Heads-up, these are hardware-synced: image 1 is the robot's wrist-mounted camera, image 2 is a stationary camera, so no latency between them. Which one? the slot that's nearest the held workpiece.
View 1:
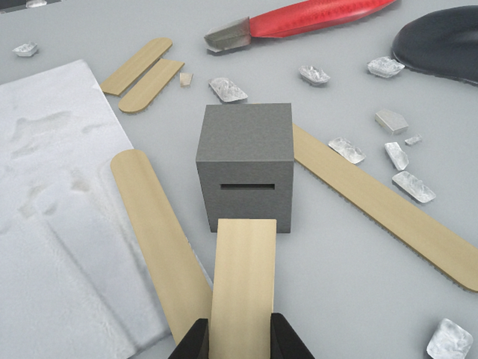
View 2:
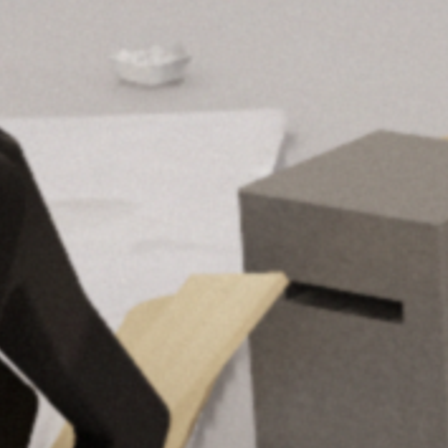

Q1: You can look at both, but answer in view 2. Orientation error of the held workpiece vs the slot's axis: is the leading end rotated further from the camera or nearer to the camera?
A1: Nearer
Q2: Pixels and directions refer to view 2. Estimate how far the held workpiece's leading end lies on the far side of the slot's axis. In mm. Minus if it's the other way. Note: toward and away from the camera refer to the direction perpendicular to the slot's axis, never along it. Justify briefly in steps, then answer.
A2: View 2: leading end at [239, 277], slot at [343, 301]
View 1: leading end at [246, 219], slot at [247, 186]
Let g be the gap along the axis, d the offset away from view 2's camera, and s the offset downward in view 2
s ≈ -8.7 mm
In view 2 it looks 10.9 mm out along the axis: 0.67 g + 0.74 d + 0.01 s = 10.9
In view 1 it looks 0.5 mm across the axis (right is positive): -0.84 d + 0.55 s = 0.5
Solving: g = 23.3 mm, d = -6.3 mm
So: -6.3
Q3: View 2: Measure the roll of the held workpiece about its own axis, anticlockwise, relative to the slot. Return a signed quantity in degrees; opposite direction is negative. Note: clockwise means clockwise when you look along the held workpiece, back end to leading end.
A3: 14
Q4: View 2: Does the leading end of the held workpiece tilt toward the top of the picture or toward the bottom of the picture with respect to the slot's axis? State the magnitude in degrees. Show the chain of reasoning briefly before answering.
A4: Leading end at [239, 277]
10 mm back along its center line: [196, 331]
If it were straight, that would be at [190, 299]
The difference has a component of 31.3 px toward the bottom of the picture
At about 7.76 px/mm, that's 31.3 / 7.76 = 4.0 mm
Its back end leans asin(4.0 / 10) = 24° that way, so its leading end points toward the top of the picture
So: 24° up
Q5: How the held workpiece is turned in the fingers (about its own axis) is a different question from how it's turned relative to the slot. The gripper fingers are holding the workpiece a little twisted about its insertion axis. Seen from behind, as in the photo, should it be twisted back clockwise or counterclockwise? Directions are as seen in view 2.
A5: Clockwise
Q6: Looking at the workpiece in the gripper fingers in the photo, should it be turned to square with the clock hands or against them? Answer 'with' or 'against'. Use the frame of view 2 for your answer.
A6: with
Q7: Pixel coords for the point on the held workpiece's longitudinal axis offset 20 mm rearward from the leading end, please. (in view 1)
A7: [243, 284]
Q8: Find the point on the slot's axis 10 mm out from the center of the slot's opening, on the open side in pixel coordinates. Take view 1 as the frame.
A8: [245, 207]
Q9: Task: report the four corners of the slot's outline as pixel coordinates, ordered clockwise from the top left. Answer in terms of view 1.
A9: [219, 184], [274, 183], [274, 189], [220, 189]
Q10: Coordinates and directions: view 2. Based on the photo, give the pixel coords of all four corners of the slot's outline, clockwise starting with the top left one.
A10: [283, 279], [402, 301], [404, 325], [285, 301]
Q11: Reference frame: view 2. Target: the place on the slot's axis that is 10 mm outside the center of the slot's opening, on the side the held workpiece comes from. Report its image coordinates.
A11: [298, 323]
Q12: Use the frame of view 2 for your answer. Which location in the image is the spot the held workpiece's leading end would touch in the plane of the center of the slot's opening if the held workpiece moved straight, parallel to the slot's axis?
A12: [347, 229]
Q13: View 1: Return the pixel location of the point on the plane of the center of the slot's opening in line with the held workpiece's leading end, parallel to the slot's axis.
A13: [249, 167]
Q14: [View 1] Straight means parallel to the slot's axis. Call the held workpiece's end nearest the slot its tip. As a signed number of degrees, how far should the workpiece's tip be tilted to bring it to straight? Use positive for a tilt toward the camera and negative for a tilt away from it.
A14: -29°
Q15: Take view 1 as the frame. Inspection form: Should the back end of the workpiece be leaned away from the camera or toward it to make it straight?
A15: The back end should be leaned 29° toward the camera.
